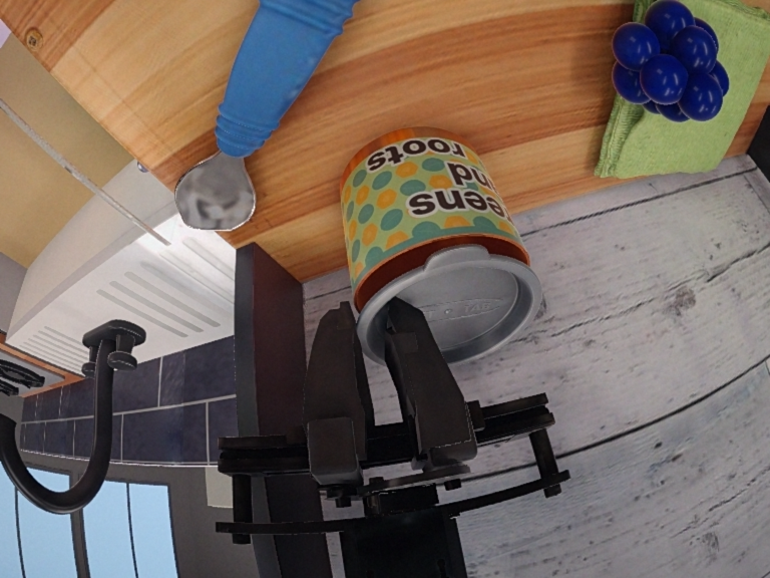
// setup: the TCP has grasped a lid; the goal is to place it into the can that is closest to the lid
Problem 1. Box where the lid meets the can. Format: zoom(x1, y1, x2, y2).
zoom(280, 120, 560, 400)
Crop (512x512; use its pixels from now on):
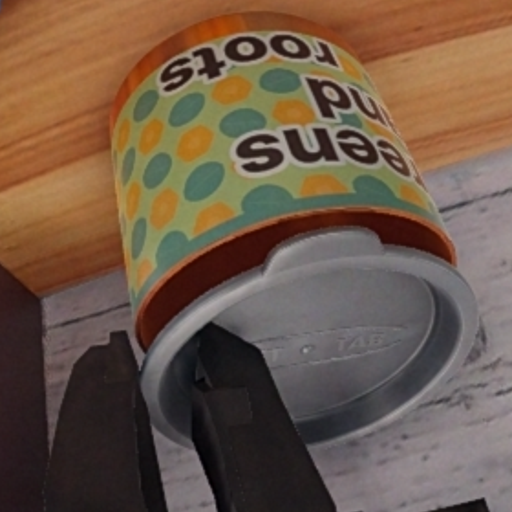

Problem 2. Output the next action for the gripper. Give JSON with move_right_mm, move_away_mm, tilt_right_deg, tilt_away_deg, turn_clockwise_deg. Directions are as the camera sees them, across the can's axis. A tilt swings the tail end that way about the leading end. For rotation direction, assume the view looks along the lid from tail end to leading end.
{"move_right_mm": 0.5, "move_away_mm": -3.8, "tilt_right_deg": -2, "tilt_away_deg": 9, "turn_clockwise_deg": 0}

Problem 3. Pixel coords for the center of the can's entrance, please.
[300, 312]

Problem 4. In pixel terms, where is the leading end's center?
[306, 348]

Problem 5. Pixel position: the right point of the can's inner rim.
[451, 271]

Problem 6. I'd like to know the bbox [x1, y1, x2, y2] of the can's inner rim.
[140, 212, 451, 380]

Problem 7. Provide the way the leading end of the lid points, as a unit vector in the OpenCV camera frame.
[-0.14, -0.76, 0.63]

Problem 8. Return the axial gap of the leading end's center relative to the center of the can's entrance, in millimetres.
6 mm

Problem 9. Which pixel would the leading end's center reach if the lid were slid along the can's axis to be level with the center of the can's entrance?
[300, 321]
